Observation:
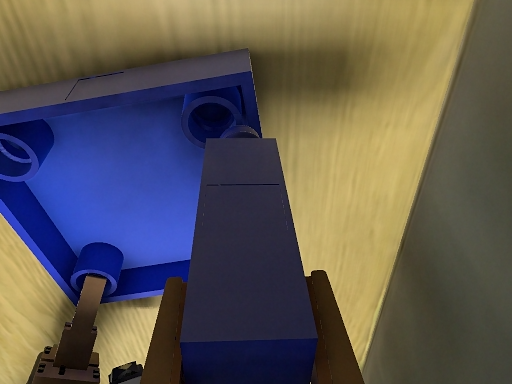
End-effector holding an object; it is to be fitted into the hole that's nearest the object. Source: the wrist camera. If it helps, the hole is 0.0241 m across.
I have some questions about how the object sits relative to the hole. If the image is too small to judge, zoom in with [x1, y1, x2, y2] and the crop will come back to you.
[150, 30, 420, 300]
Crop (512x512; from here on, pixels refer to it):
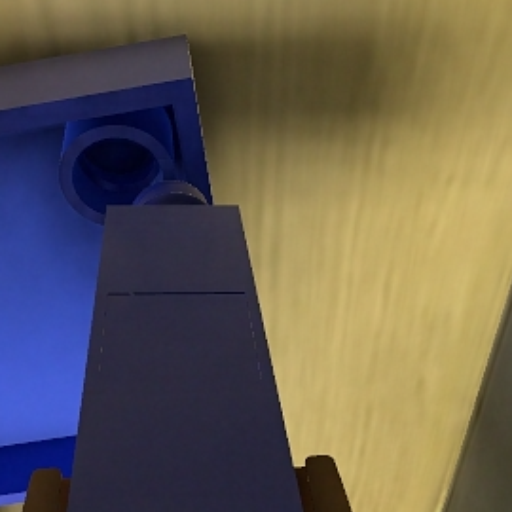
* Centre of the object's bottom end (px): [170, 214]
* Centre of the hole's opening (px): [117, 178]
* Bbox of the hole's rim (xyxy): [72, 138, 162, 216]
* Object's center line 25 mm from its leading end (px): [172, 261]
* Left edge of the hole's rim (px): [71, 178]
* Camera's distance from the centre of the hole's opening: 20.4 cm
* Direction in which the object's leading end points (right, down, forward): [-0.05, -0.55, 0.83]
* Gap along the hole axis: 13.1 mm
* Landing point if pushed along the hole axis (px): [169, 188]
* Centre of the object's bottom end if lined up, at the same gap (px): [116, 204]

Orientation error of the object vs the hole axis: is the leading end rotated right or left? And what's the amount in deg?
1° right

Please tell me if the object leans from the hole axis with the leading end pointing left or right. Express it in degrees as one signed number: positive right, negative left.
1

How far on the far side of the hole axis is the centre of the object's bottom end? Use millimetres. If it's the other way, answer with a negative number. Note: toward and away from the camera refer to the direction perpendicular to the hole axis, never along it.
2.9

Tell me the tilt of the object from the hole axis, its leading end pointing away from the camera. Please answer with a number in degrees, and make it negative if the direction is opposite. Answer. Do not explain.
7

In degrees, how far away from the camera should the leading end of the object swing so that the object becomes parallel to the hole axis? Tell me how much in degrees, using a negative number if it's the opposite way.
-7
